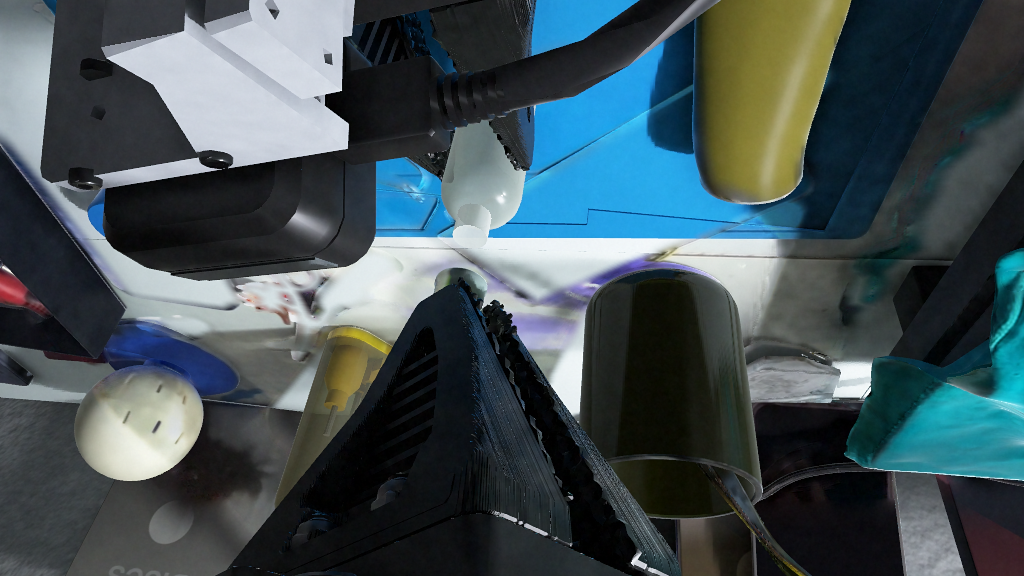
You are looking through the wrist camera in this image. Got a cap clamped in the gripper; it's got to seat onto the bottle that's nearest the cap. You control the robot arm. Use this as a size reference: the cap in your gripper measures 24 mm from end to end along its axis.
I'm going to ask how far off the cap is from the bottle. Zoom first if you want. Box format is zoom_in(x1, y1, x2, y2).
zoom_in(350, 170, 520, 340)
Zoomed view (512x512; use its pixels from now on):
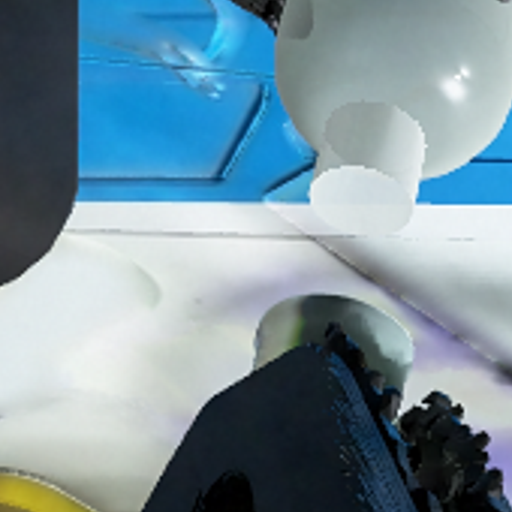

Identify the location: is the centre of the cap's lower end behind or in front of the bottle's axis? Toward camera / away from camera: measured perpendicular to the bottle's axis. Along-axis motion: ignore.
In front

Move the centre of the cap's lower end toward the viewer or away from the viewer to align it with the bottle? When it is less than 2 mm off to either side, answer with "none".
Away
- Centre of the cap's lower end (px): [335, 343]
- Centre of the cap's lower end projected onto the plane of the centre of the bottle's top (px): [372, 169]
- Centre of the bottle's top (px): [361, 202]
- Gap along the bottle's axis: 22 mm
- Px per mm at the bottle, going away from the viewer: 6.3
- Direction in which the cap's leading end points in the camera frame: [0.12, -0.80, 0.59]
